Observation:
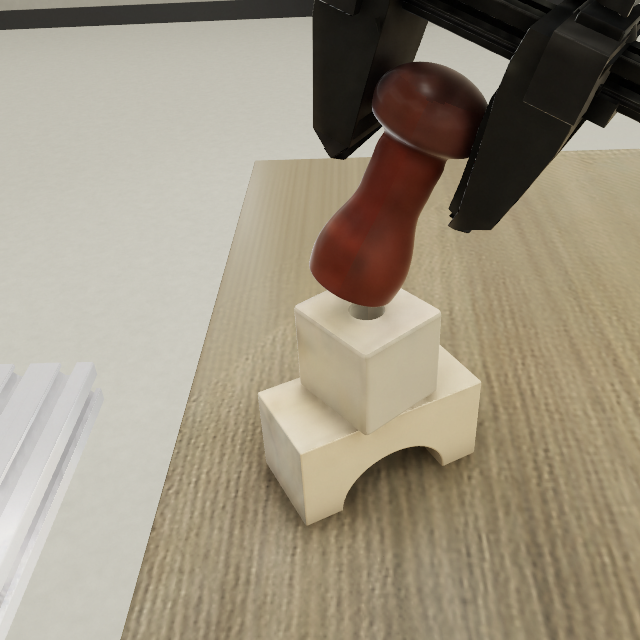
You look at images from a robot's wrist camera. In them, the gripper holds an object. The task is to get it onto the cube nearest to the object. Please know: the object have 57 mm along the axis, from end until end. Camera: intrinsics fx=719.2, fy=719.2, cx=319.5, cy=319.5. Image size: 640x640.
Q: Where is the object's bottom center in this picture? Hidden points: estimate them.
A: (350, 280)
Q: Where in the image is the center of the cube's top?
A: (367, 307)
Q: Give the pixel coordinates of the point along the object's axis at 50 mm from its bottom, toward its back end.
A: (437, 100)
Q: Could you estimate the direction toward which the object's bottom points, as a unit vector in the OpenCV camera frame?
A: [-0.37, 0.78, 0.51]
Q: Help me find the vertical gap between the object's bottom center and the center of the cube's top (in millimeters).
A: 10.9 mm
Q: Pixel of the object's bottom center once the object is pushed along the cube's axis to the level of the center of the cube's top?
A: (351, 315)
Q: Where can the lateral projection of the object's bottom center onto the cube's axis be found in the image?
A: (366, 273)
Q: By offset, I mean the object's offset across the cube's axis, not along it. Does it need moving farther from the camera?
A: Yes.
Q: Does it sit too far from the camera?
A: No.
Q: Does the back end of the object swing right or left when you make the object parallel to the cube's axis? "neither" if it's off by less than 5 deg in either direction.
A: Left
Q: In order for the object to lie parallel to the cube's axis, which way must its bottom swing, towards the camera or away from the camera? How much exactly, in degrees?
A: Away, 3 deg
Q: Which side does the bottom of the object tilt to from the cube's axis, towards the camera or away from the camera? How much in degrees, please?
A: Towards, 3 deg
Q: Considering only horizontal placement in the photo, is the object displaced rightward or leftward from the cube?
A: It's displaced leftward.
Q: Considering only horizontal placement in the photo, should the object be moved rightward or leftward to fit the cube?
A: It should be moved rightward.
